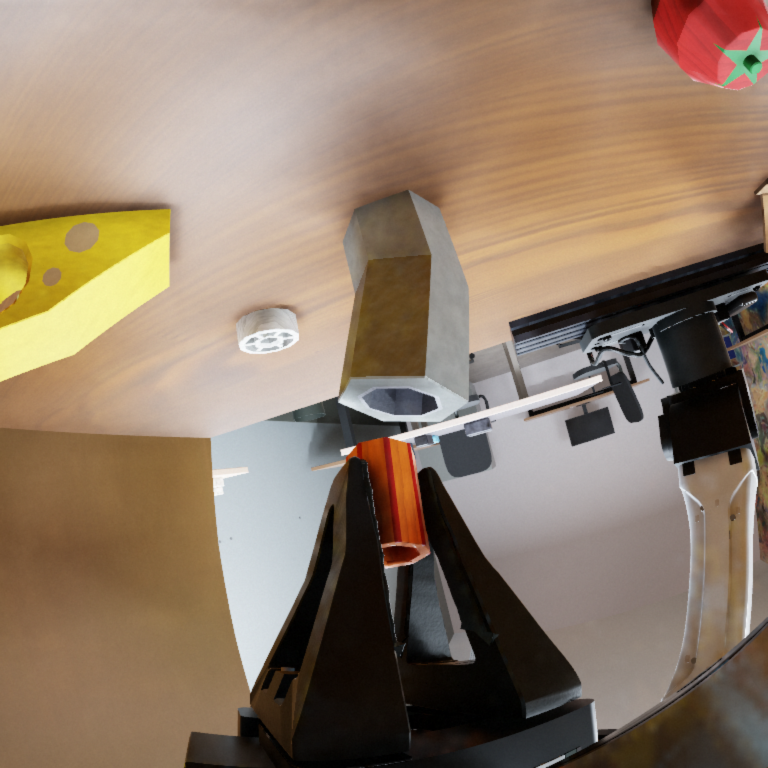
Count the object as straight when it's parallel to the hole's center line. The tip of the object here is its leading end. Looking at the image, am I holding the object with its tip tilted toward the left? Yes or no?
Yes
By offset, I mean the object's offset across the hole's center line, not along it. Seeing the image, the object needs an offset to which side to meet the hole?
The right
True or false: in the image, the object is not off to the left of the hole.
False
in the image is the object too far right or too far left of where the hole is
too far left
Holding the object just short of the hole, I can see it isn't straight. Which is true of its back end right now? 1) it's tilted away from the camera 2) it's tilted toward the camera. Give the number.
2
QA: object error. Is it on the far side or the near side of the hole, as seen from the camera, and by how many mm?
Far side, 10.5 mm
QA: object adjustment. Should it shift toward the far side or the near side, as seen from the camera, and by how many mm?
Near side, 10.5 mm
